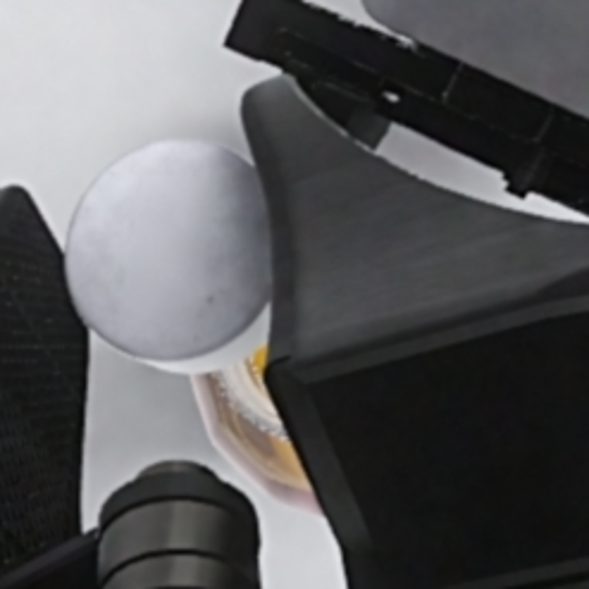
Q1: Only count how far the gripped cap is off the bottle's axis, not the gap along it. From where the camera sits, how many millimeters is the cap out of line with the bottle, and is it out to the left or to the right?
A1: 13 mm, to the left
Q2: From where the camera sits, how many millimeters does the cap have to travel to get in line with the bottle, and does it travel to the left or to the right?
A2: 13 mm, to the right
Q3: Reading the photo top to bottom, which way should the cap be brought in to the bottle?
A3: Toward the bottom
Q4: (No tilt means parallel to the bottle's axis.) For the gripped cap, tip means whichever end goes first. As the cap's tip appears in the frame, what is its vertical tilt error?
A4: Tip tilted down
